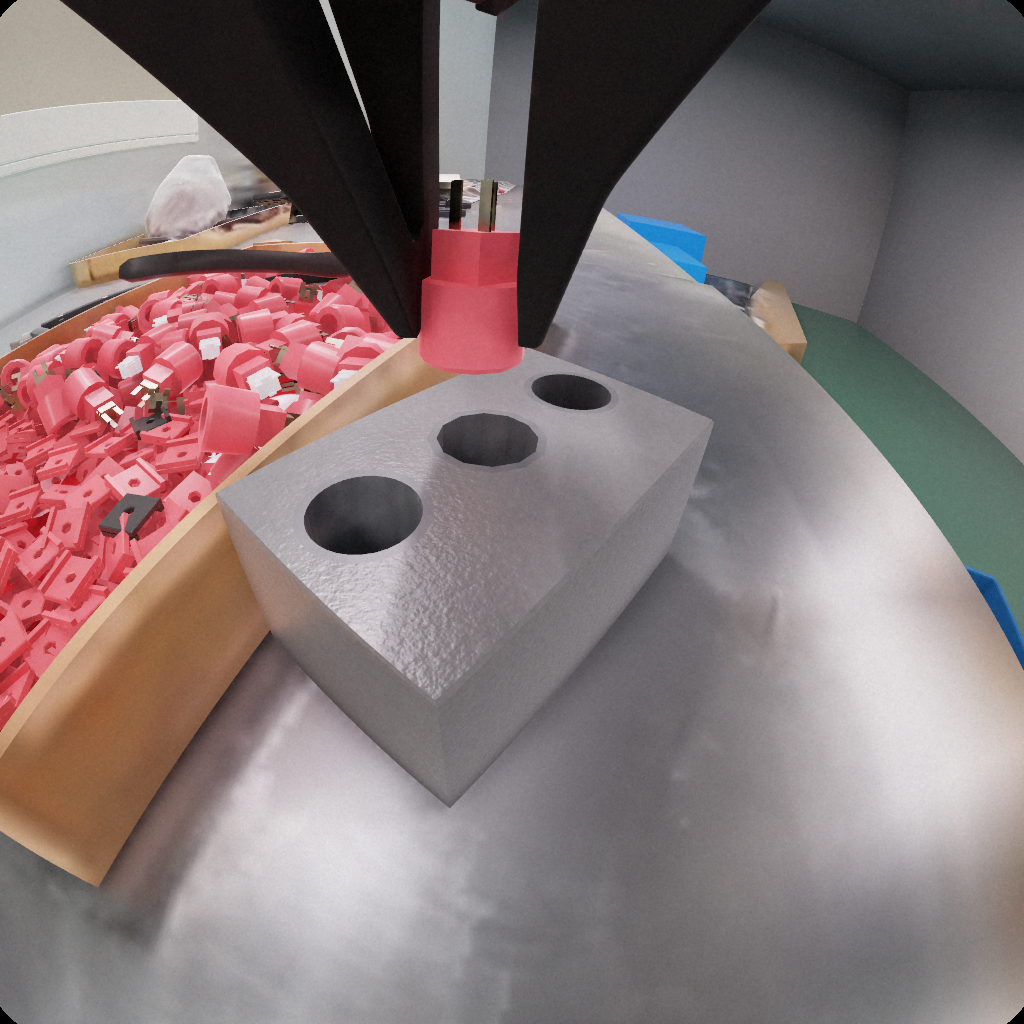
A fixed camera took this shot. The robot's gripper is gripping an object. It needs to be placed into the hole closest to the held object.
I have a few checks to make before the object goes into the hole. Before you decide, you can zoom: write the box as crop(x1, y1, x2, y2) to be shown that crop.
crop(270, 30, 730, 490)
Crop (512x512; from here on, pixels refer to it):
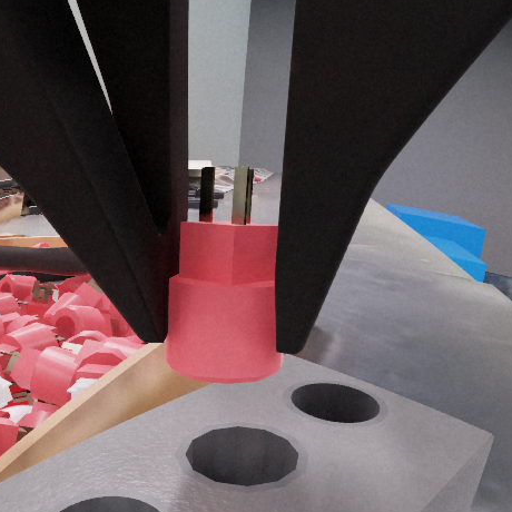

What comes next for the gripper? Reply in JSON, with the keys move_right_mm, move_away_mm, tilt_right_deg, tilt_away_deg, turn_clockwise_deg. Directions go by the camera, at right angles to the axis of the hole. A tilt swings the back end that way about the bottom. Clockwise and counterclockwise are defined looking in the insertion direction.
{"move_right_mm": 3.5, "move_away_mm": -2.0, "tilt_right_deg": 0, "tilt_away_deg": -5, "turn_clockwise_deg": 0}
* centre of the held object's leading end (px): [224, 366]
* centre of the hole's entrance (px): [242, 453]
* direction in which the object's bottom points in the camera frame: [-0.07, 0.82, 0.57]
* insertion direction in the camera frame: [-0.07, 0.76, 0.64]
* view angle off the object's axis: 72.4 degrees
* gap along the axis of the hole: 14.1 mm
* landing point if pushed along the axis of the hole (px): [221, 446]
